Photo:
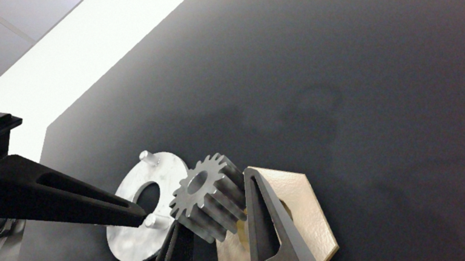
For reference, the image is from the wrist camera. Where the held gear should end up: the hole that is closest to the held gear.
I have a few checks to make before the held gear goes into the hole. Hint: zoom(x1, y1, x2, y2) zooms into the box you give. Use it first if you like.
zoom(170, 100, 330, 260)
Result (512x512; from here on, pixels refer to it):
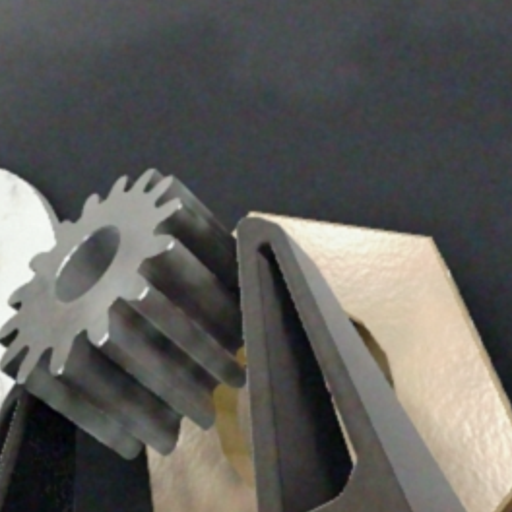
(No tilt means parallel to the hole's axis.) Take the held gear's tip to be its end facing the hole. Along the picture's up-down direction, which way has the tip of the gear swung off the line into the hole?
Downward
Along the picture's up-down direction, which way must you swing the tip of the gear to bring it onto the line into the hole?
Upward
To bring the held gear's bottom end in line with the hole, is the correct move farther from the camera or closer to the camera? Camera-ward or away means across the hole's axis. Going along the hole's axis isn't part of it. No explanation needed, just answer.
closer
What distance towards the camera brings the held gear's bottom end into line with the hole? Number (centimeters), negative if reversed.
0.9
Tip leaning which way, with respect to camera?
Toward the camera.
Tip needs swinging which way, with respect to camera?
Away from the camera.
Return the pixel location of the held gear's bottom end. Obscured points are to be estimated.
(178, 341)
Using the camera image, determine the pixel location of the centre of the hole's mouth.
(298, 395)
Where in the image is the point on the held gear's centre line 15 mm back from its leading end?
(125, 296)
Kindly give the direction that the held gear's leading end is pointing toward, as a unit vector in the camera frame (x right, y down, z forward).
[0.61, 0.69, 0.39]
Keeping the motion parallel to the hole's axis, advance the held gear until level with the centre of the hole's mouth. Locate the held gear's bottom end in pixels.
(264, 376)
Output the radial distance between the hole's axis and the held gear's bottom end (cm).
0.9
